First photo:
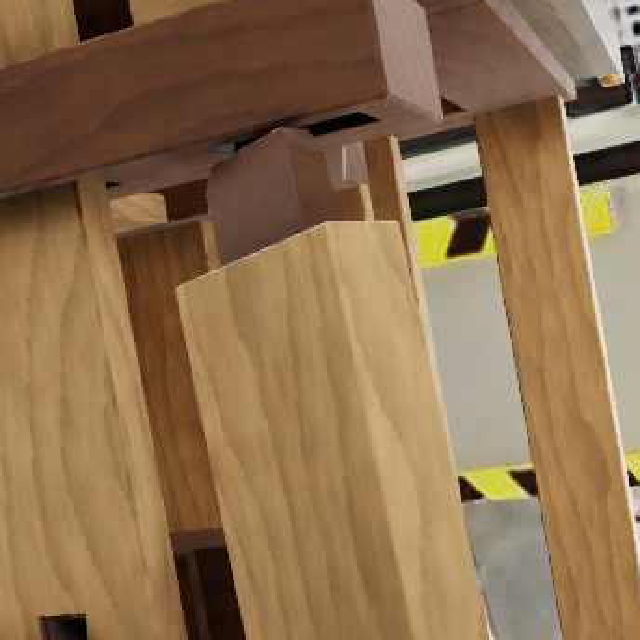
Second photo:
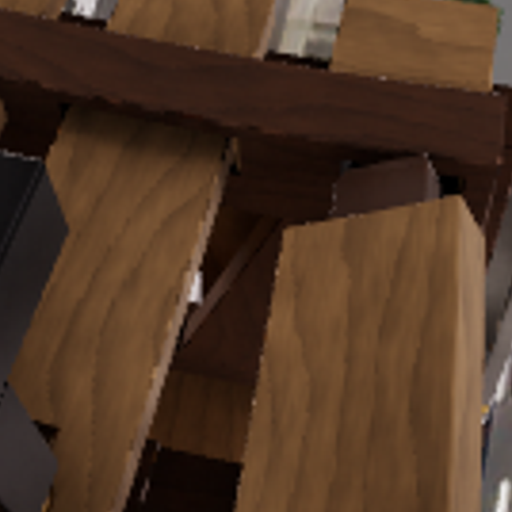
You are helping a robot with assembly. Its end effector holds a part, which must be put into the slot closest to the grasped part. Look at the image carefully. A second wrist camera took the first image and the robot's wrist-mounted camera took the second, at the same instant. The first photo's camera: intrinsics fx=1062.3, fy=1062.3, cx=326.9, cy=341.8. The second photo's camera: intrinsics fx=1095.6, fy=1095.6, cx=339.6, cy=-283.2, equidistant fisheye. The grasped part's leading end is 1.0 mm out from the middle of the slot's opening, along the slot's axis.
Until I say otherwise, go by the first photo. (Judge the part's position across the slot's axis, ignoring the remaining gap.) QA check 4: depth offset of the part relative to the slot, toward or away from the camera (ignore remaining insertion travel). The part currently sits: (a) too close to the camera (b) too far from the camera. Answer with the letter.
a
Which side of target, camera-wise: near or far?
Near.
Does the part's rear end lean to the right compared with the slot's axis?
yes
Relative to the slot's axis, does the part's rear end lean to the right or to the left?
right
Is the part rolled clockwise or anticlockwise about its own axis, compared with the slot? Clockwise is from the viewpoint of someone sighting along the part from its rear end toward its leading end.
anticlockwise
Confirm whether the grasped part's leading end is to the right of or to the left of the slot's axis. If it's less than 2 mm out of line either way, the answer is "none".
left
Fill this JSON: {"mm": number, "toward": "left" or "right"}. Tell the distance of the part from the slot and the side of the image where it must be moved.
{"mm": 3, "toward": "right"}
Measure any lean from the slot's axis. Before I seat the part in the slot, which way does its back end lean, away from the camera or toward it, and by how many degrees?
Toward the camera, by 6 degrees.
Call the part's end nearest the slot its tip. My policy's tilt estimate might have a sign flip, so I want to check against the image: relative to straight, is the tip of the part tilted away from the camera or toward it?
The tip is tilted away from the camera.
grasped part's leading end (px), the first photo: (257, 146)
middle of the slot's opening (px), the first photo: (292, 135)
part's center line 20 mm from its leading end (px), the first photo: (303, 361)
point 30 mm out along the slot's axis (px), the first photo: (347, 447)
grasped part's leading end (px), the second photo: (389, 169)
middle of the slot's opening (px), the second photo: (402, 184)
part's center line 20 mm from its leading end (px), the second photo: (377, 299)
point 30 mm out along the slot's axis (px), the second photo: (364, 392)
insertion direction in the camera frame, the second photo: [0.17, -0.50, 0.85]
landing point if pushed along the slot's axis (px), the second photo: (390, 162)
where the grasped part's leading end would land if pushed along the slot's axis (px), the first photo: (255, 135)
